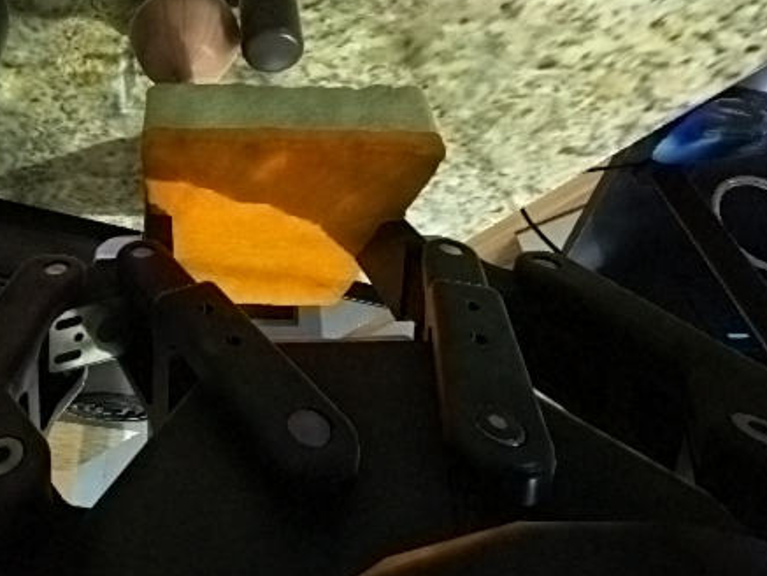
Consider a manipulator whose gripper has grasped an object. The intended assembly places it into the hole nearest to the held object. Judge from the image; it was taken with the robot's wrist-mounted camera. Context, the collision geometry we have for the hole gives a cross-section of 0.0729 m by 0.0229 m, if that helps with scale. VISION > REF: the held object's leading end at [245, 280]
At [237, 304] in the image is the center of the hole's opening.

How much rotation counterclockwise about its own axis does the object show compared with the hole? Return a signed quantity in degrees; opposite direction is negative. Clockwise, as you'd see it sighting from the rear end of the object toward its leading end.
0

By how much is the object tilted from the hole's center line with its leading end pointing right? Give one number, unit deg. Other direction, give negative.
-6

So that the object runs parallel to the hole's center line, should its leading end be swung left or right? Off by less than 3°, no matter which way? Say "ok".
right

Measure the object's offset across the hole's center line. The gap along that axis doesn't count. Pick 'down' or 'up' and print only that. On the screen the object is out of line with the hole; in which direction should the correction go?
down

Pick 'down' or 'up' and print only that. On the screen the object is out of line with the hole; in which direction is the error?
up

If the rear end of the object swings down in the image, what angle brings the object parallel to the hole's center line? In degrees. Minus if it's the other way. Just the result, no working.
20

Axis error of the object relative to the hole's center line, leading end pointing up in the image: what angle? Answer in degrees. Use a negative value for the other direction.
-20

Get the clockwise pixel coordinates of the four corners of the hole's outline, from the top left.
[177, 284], [296, 284], [299, 326], [177, 325]

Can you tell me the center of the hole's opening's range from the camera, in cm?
34.6 cm

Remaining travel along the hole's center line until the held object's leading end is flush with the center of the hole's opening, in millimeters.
Can't tell exactly when looking along the axis: probably 113 to 149 mm. A look from the side would help.

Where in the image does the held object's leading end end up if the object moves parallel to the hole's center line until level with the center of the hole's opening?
[245, 274]

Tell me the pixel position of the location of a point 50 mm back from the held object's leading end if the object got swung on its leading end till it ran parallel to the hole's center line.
[246, 286]
